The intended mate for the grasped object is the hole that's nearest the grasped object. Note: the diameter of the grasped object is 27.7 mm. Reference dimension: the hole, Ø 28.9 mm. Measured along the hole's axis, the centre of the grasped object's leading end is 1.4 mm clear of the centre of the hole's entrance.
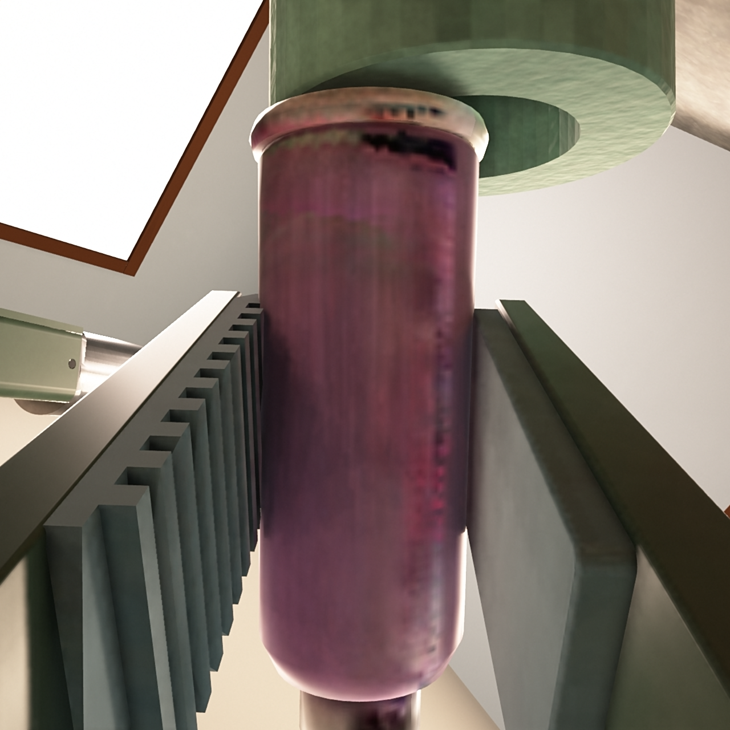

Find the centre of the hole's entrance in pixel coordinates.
[463, 144]
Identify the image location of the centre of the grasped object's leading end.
[368, 133]
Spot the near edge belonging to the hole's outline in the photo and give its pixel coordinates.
[472, 95]
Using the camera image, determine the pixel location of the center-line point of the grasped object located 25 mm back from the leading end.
[369, 348]
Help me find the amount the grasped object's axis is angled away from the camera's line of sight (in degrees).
72
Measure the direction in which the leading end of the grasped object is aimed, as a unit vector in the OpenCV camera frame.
[0.00, -1.00, -0.03]
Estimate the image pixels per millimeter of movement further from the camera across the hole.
2.9
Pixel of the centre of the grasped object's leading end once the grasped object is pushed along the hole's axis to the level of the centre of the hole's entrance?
[368, 121]
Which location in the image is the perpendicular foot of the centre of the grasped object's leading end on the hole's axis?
[463, 155]
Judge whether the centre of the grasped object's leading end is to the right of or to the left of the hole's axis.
left
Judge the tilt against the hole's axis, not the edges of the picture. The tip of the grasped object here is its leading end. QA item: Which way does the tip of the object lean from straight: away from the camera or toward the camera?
The tip leans 3° toward the camera.
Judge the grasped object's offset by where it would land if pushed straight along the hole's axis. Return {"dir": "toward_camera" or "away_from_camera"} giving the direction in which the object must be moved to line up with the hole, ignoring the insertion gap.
{"dir": "away_from_camera"}
